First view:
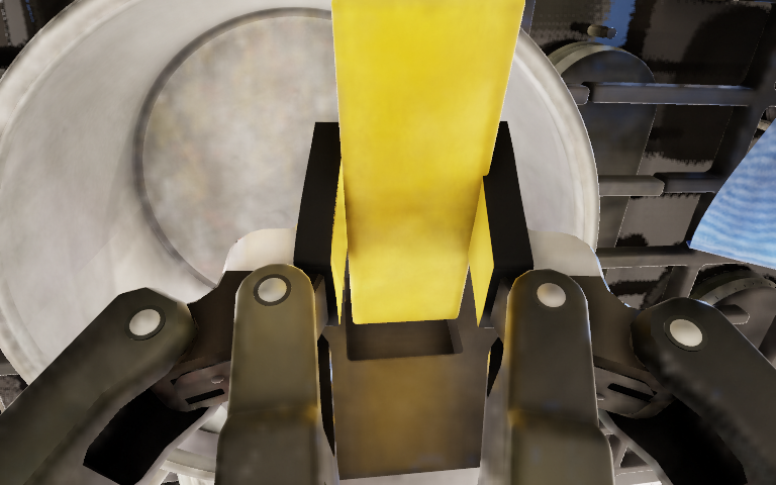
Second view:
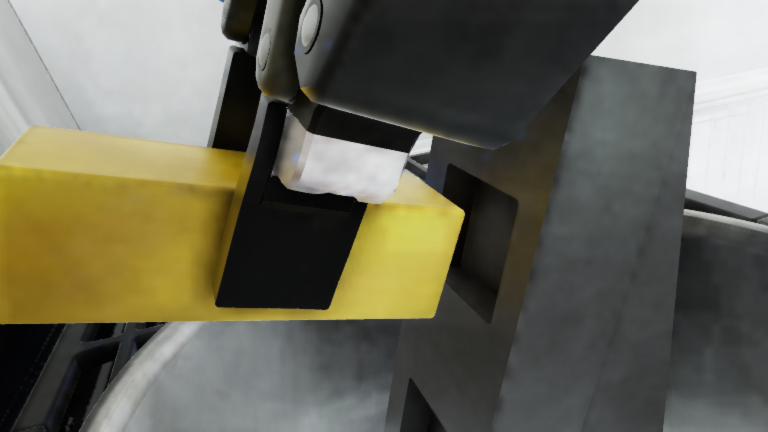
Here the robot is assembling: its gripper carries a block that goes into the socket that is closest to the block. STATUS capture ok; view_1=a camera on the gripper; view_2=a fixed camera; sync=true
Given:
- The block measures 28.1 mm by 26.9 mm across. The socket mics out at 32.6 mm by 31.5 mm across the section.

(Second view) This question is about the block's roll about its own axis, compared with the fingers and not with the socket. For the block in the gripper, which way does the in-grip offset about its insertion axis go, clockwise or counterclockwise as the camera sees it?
counterclockwise

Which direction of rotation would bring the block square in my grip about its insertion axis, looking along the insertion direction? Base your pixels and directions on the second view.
Clockwise

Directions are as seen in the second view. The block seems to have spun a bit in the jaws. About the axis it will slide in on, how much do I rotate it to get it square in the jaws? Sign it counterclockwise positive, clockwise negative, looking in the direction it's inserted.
-6°

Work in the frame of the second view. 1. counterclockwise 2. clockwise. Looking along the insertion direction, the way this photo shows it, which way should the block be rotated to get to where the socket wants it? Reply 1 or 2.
1

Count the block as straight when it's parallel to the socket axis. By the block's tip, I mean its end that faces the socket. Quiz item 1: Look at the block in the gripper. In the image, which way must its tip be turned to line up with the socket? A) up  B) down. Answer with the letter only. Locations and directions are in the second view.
A

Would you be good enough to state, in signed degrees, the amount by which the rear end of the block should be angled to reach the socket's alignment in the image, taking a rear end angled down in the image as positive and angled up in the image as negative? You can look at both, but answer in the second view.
+4°

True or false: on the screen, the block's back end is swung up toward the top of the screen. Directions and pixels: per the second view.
True

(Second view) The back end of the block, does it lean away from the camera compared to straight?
No
